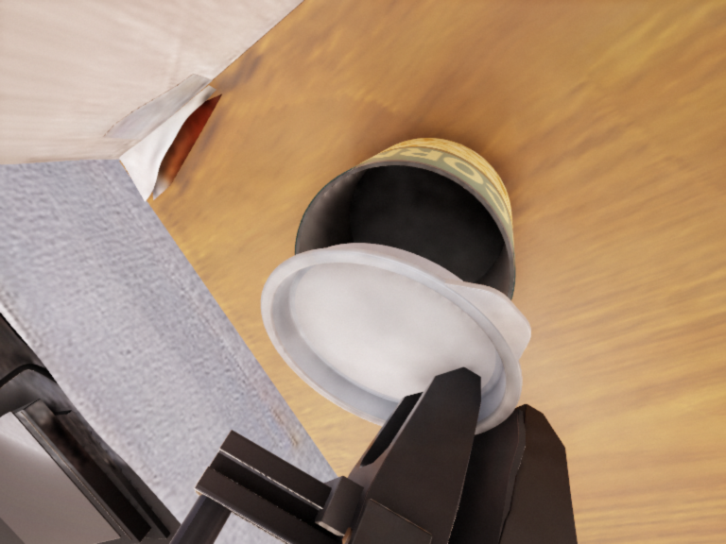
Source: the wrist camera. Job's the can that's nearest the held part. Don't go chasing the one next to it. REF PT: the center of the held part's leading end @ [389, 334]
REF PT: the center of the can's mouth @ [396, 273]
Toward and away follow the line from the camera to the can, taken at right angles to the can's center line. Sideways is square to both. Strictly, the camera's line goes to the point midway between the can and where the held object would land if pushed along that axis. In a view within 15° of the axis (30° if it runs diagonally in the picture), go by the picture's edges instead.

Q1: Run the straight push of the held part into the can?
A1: No. Tilt the held part's rear end 19 degrees closer to the camera, pivoting on its leading end. Move the held part 5.6 mm left and 7.9 mm closer to the camera. Then slide it straight in.
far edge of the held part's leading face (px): [362, 384]
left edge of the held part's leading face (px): [289, 283]
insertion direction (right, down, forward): [0.29, -0.38, 0.88]
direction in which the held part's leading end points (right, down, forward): [0.38, -0.63, 0.67]
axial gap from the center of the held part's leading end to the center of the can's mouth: 17.6 mm
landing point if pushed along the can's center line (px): [403, 303]
